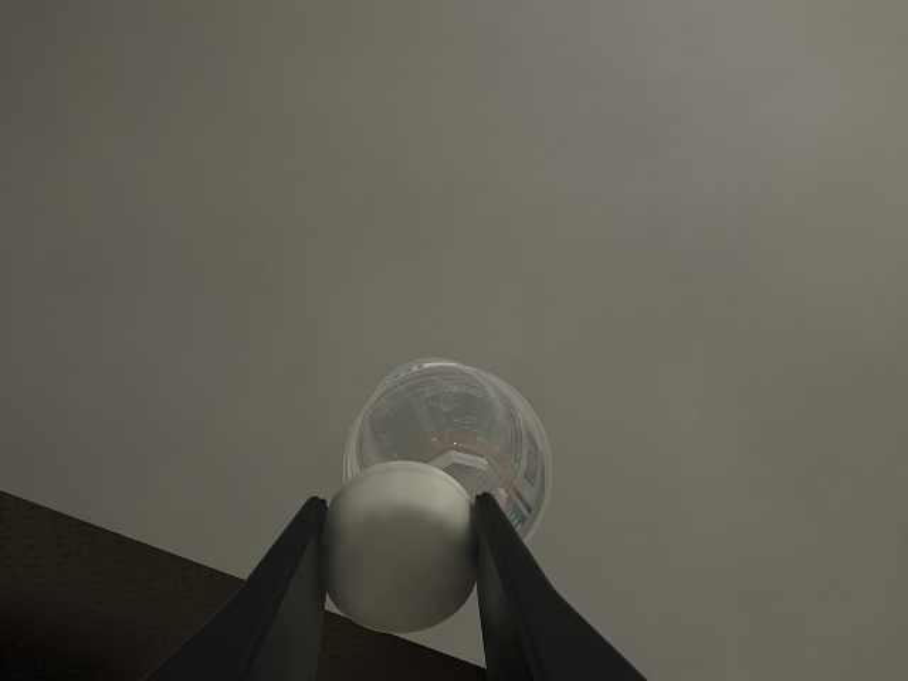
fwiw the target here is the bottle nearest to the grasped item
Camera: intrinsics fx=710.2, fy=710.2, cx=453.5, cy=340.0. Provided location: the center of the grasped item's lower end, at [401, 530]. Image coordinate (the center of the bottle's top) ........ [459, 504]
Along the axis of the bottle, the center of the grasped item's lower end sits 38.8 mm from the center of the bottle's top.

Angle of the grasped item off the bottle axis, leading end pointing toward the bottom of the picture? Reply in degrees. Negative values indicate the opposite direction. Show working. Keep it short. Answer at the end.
Leading end at [401, 530]
10 mm back along its center line: [400, 562]
If it were straight, that would be at [400, 545]
The difference has a component of 17.0 px toward the bottom of the picture
At about 5.85 px/mm, that's 17.0 / 5.85 = 2.9 mm
Its tail end leans asin(2.9 / 10) = 17° that way, so its leading end points toward the top of the picture
Answer: -17

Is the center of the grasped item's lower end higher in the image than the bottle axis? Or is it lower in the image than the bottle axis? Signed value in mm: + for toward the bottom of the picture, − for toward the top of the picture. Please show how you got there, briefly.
Leading end at [401, 530], bottle at [459, 504]
Gap along the axis ≈ 38.8 mm
Pushed straight on, it lands at [402, 488]
Its miss has a component of 16.5 px toward the top of the picture
Scale that way ≈ 4.17 px/mm
Offset = 16.5 / 4.17 = 4.0 mm
Answer: -4.0

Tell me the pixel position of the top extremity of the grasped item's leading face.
[401, 460]

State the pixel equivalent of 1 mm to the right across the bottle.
4.1

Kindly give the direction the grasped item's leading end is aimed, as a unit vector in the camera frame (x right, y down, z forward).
[-0.06, -0.28, 0.96]

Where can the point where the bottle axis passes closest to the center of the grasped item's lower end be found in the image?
[475, 550]

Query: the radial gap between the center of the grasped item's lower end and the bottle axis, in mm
14.4
